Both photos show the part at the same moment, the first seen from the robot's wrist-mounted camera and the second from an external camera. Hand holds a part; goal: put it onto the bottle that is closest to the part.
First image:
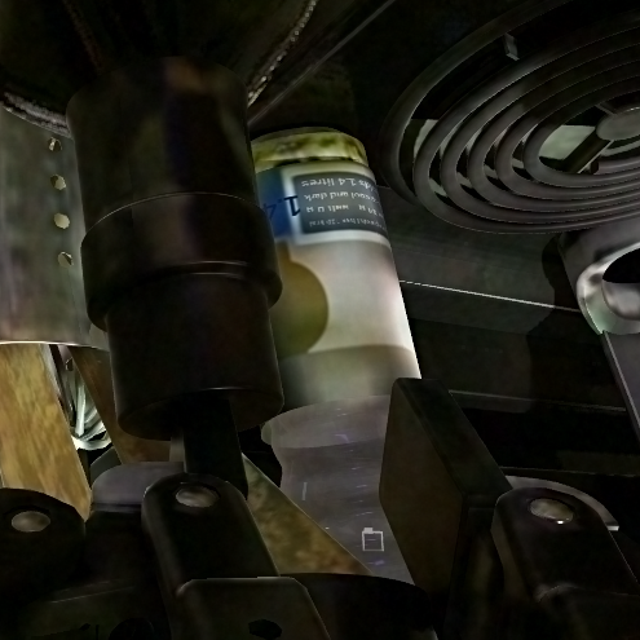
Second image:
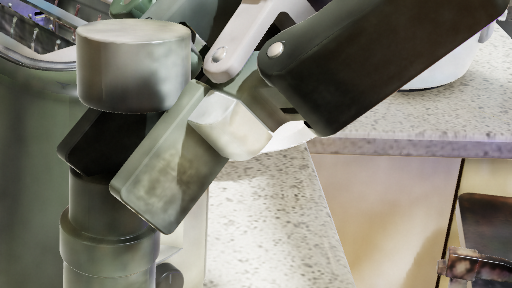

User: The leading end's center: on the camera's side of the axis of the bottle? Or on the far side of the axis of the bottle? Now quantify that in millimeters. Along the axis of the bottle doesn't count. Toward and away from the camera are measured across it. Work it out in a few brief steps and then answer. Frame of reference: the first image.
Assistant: The first image: leading end at [318, 595], bottle at [201, 417]
The second image: leading end at [134, 98], bottle at [112, 165]
Let g be the gap along the axis, d the offset away from the first image's camera, and s the offset to the right in the first image
s ≈ 12.3 mm
In the first image it looks 26.0 mm out along the axis: 0.96 g + 0.29 d - 0.01 s = 26.0
In the second image it looks 5.5 mm across the axis (right is positive): -0.79 d + 0.61 s = 5.5
Solving: g = 26.4 mm, d = 2.5 mm
Final answer: Far side, 2.5 mm
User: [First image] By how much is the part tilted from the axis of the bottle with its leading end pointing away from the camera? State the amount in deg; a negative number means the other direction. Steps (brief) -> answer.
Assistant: If it were straight, the part would be seen about 83° from end-on
It's seen about 79° from end-on
Its tail end leans 83 - 79 = 4° towards the camera, so its leading end points away from the camera
Final answer: 4
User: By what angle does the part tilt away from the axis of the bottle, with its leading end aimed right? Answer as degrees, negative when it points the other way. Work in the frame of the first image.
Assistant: 8
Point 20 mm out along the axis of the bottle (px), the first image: [221, 555]
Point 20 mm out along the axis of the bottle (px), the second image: [113, 102]
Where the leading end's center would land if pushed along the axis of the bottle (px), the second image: [131, 184]
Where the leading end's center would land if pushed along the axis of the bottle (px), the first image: [285, 410]
